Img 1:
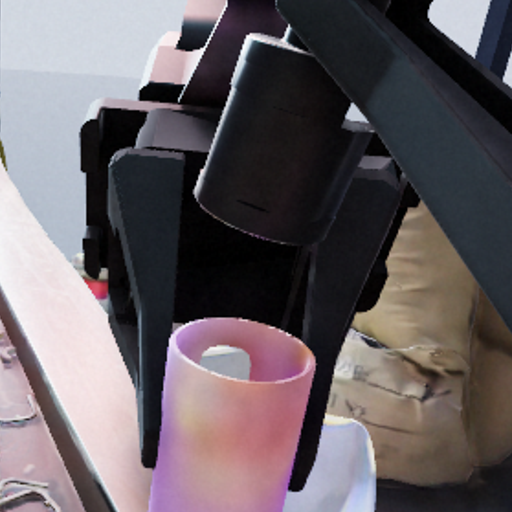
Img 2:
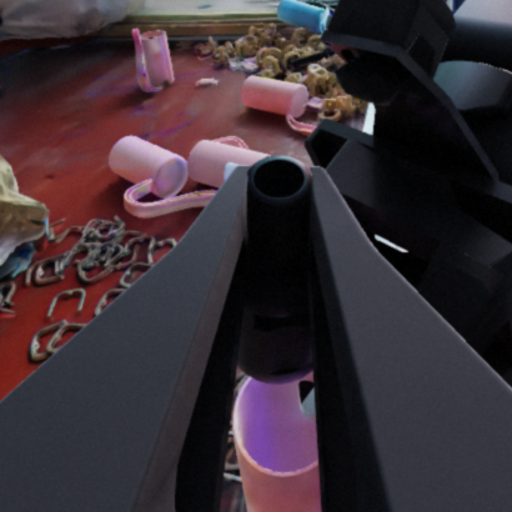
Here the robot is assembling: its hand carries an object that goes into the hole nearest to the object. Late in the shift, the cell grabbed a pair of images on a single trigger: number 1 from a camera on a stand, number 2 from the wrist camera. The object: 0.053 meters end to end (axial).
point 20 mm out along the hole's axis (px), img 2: [281, 357]
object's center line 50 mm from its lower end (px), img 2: [278, 187]
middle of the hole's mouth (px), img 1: [241, 347]
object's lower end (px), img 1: [258, 215]
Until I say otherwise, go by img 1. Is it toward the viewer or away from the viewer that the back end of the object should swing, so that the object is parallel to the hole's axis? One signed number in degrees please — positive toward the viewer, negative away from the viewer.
-2
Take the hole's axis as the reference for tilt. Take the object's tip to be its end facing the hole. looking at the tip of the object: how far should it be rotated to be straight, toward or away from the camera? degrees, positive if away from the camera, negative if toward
-2°
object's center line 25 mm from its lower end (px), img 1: [307, 90]
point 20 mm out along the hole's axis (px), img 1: [257, 260]
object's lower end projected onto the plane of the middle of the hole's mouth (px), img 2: [287, 404]
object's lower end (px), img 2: [278, 326]
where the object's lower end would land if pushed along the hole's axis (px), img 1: [236, 344]
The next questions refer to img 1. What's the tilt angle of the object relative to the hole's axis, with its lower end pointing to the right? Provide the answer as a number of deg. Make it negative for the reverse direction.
-12
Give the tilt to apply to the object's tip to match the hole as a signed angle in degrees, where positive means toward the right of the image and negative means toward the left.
+12°
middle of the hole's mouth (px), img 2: [287, 410]
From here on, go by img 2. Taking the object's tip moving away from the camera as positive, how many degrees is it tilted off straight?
11°
